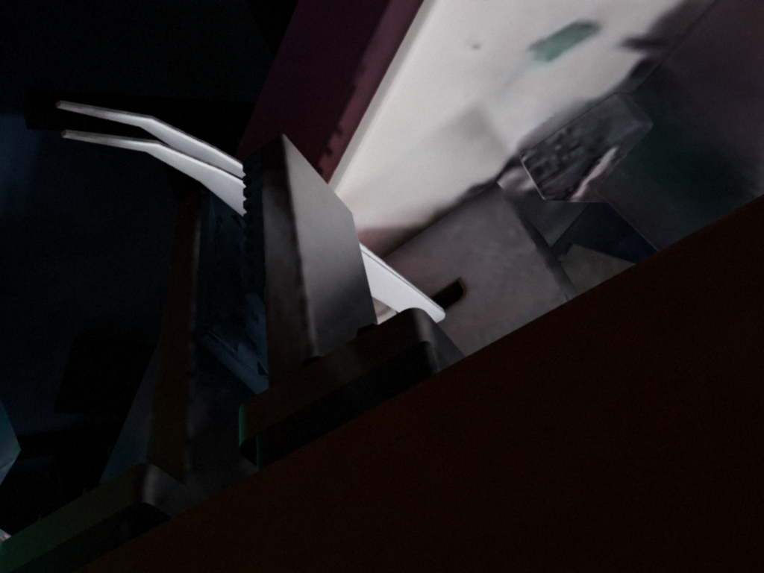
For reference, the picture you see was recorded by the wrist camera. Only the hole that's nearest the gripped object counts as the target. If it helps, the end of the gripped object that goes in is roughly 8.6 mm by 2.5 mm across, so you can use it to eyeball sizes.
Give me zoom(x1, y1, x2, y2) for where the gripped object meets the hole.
zoom(350, 210, 540, 400)
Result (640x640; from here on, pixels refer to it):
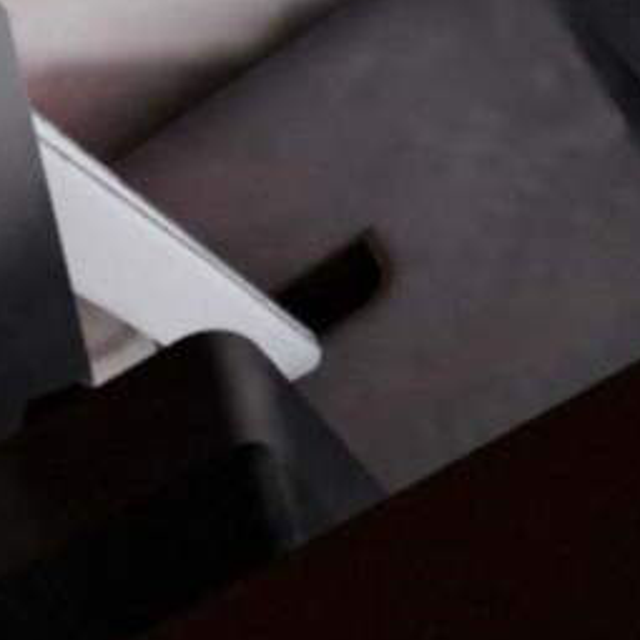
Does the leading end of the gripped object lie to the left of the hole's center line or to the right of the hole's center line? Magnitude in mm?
right, 1.8 mm
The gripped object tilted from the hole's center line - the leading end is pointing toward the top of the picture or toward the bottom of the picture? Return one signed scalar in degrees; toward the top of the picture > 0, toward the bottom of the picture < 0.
1.3
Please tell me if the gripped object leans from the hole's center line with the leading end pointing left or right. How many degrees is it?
left, 1.0°
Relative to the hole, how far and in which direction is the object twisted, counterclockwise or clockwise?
It's twisted 6.0° clockwise.
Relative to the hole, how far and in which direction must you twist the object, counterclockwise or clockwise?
Twist it 6.0° counterclockwise.
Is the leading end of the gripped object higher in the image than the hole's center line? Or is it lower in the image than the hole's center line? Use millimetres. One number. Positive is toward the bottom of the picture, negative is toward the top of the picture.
10.7
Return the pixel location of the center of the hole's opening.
(322, 298)
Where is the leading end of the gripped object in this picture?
(286, 371)
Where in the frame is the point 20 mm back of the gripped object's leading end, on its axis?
(188, 307)
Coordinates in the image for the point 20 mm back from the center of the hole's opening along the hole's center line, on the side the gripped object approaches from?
(229, 229)
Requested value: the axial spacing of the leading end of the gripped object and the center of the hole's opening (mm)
12.8 mm
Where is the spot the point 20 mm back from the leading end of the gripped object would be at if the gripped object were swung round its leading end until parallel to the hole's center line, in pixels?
(184, 303)
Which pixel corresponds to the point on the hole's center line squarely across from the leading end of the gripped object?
(264, 255)
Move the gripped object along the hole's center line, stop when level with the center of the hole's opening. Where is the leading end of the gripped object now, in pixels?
(344, 410)
